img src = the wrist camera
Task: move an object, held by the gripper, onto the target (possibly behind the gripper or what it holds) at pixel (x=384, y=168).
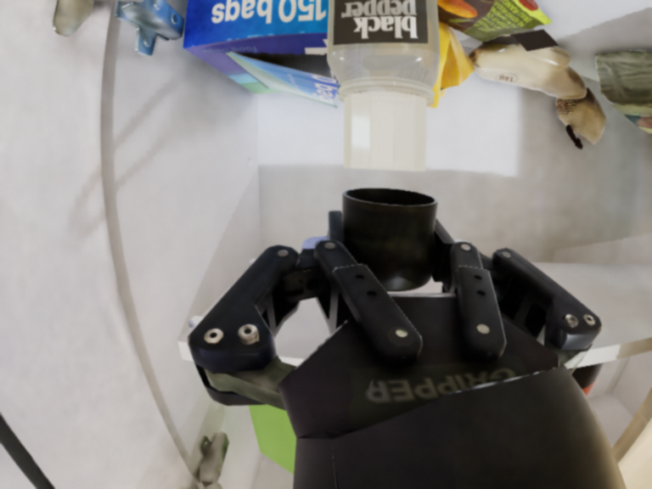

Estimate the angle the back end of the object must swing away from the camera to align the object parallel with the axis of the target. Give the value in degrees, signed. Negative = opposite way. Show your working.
Leading end at [390, 195]
30 mm back along its center line: [386, 253]
If it were straight, that would be at [387, 254]
The difference has a component of 1.1 px further from the camera
At about 0.6 px/mm, that's 1.1 / 0.6 = 1.8 mm
Its back end leans asin(1.8 / 30) = 3° that way, so its leading end points nearer to the camera
=> -3
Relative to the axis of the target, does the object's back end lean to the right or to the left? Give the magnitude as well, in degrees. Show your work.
Leading end at [390, 195]
30 mm back along its center line: [386, 253]
If it were straight, that would be at [387, 254]
The difference has a component of 1.3 px to the left
At about 1.96 px/mm, that's 1.3 / 1.96 = 0.7 mm
Its back end leans asin(0.7 / 30) = 1° that way, so its leading end points to the right
=> left, 1°
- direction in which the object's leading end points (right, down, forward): [0.01, -0.94, -0.34]
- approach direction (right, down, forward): [0.00, -0.96, -0.28]
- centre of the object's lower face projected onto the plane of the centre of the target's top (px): [391, 169]
